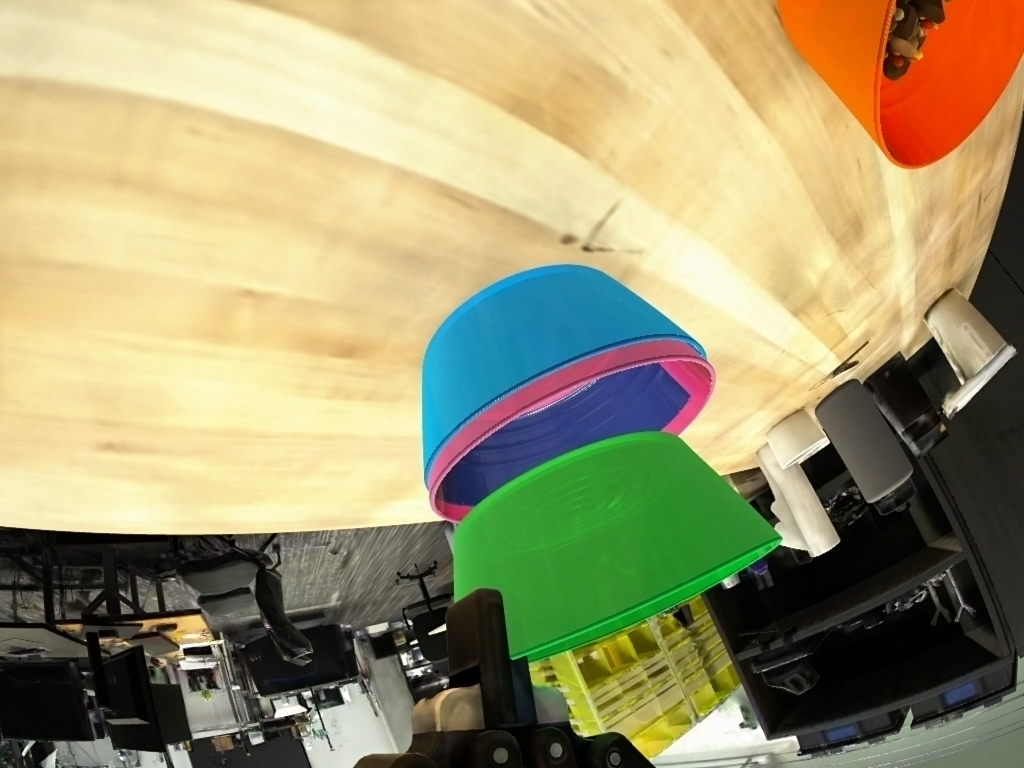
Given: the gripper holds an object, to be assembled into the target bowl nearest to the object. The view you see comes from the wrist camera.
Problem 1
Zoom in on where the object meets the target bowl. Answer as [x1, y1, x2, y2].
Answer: [260, 218, 810, 768]
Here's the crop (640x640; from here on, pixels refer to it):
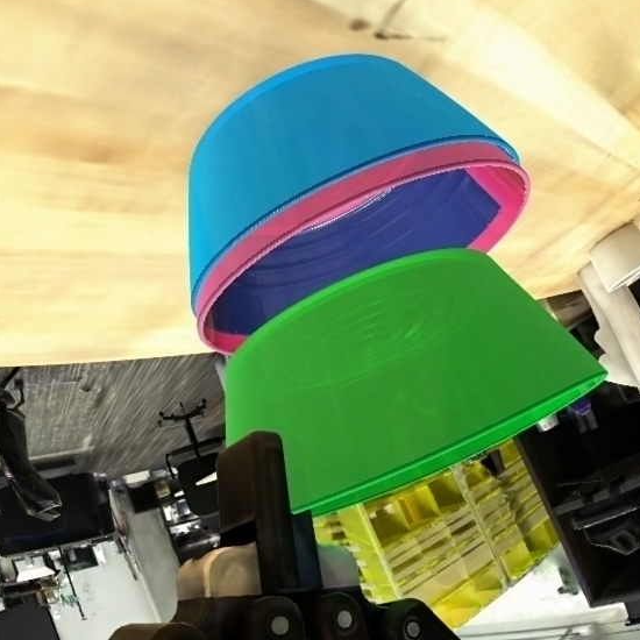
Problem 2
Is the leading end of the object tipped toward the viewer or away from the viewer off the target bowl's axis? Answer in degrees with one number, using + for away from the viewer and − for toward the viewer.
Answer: +5
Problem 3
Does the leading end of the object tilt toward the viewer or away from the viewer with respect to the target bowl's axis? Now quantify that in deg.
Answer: Away, 5 degrees
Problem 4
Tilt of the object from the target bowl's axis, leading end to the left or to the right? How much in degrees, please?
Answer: Right, 1 degree
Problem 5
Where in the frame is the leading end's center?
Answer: [365, 329]
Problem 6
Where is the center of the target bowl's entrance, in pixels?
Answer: [374, 277]
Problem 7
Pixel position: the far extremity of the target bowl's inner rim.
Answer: [388, 316]
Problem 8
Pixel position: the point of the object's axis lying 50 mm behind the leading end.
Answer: [426, 472]
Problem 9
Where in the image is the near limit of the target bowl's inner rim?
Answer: [346, 205]
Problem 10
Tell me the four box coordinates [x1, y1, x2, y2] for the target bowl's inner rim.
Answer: [204, 166, 527, 354]
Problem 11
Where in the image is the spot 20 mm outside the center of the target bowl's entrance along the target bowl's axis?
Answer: [399, 331]
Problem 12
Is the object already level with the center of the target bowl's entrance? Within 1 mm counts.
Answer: No
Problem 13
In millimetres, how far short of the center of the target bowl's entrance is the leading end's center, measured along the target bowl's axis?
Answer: 14.5 mm
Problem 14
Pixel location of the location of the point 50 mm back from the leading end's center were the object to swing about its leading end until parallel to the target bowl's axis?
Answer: [430, 470]
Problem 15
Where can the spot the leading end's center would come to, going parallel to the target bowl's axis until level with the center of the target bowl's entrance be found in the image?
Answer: [347, 290]
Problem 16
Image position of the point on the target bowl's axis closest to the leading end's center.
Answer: [392, 316]
